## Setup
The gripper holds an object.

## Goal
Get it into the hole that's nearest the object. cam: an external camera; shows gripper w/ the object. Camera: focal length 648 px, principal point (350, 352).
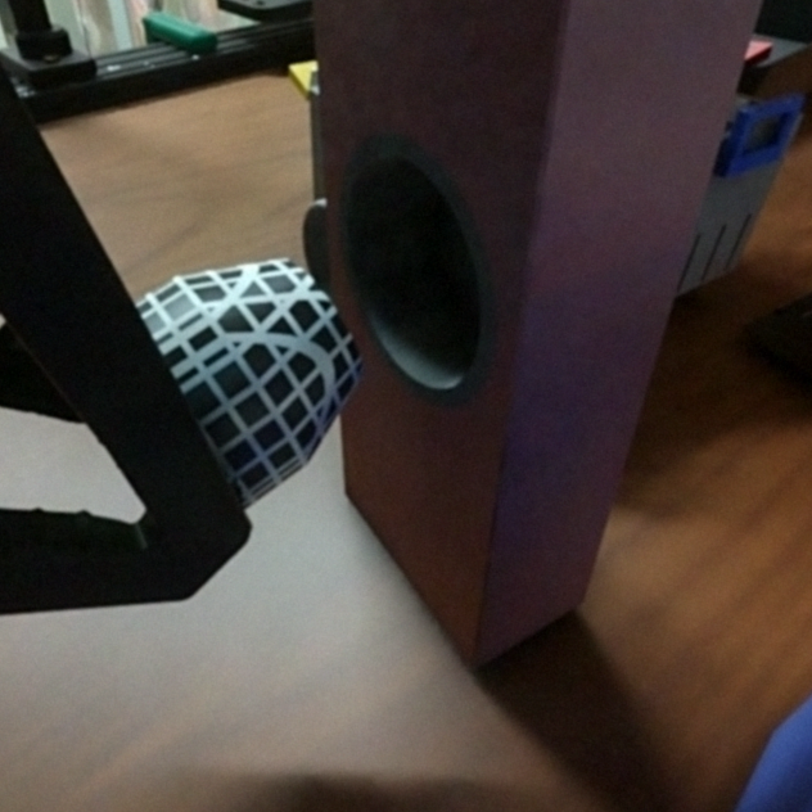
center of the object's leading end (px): (322, 318)
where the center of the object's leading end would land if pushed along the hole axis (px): (408, 289)
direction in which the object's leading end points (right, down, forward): [0.80, -0.56, 0.22]
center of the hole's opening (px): (405, 276)
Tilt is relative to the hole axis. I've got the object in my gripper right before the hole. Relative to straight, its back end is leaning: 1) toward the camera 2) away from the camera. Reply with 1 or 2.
2
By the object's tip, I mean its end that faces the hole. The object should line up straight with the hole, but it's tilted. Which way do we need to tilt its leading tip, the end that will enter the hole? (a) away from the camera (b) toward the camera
a
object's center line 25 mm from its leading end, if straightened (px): (185, 363)
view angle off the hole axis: 61 degrees
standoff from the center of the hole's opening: 18.2 mm
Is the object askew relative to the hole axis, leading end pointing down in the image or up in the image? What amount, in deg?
up, 15 degrees
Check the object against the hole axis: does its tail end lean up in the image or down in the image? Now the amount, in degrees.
down, 15 degrees
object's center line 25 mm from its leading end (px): (202, 399)
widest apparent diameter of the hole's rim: 241 px
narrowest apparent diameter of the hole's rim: 118 px
